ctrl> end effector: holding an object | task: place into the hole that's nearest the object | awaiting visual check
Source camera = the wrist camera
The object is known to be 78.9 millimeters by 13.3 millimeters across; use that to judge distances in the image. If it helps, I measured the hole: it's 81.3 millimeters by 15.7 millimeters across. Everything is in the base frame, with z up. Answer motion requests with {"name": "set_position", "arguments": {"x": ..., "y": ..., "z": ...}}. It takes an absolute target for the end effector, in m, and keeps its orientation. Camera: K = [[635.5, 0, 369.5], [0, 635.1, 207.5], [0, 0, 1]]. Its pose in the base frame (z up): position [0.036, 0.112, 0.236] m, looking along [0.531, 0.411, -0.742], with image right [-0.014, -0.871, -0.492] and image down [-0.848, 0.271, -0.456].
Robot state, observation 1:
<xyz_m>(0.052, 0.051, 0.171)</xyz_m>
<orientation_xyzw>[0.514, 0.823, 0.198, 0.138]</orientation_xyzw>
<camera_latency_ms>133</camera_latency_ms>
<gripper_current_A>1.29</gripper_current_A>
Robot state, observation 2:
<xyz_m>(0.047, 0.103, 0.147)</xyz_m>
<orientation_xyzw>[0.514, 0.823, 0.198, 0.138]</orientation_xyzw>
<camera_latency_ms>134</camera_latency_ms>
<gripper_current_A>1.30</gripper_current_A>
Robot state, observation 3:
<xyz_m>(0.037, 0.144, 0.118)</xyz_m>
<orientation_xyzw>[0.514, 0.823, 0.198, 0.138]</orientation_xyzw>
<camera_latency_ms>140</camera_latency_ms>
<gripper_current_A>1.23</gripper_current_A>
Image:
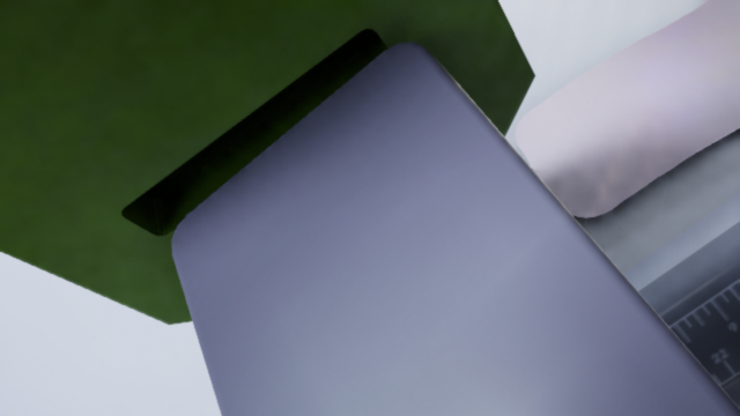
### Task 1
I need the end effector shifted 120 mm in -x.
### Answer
{"name": "set_position", "arguments": {"x": -0.083, "y": 0.144, "z": 0.118}}
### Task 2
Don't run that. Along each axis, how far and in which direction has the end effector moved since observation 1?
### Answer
(-0.015, 0.093, -0.053)
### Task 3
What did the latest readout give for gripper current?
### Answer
1.23 A
